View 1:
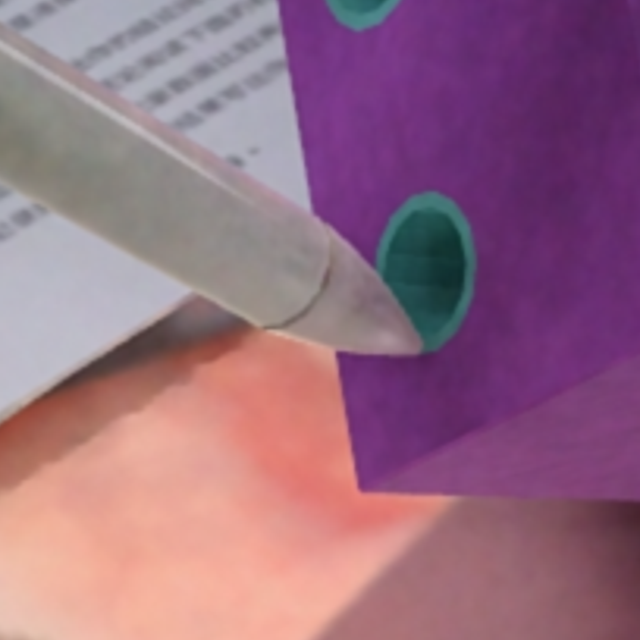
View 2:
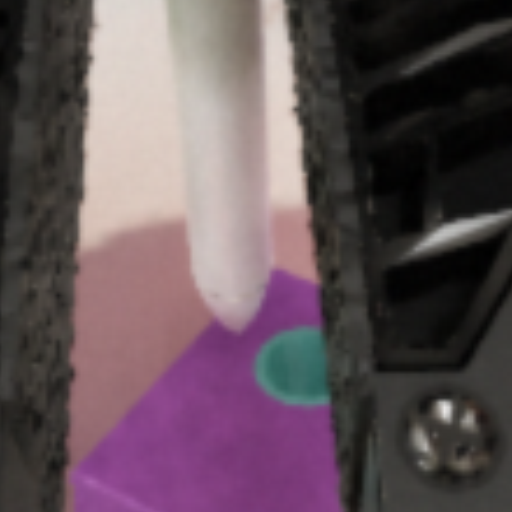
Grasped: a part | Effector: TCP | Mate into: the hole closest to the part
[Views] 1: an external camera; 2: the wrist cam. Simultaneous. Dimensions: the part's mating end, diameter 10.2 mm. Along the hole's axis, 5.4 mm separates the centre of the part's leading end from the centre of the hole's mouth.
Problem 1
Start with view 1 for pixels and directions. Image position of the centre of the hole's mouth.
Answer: (423, 273)
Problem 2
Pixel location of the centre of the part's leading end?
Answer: (416, 347)
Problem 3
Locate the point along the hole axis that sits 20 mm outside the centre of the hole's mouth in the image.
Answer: (238, 257)
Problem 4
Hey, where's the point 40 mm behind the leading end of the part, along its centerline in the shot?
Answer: (97, 160)
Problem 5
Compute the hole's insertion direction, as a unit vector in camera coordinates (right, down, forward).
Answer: [0.82, 0.00, 0.57]
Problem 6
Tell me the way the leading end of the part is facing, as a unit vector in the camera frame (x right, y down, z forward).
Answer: [0.65, 0.29, 0.71]
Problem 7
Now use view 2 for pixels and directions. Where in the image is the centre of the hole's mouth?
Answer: (307, 365)
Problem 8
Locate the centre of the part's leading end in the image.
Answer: (236, 327)
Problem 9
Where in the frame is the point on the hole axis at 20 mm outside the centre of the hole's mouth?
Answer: (299, 247)
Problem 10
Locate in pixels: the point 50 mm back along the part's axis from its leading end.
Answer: (220, 120)
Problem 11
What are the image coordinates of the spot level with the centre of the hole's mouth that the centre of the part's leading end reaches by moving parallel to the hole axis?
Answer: (239, 358)
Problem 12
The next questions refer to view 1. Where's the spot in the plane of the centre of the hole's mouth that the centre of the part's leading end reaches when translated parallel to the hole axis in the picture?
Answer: (464, 350)
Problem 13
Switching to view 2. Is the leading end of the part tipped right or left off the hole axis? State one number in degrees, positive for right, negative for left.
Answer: -1
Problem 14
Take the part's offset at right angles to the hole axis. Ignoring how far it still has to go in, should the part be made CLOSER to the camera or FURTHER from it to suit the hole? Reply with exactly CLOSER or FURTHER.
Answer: CLOSER
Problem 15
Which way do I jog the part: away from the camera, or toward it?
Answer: toward
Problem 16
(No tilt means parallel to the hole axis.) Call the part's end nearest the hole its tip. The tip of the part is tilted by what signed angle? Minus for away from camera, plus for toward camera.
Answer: -21°
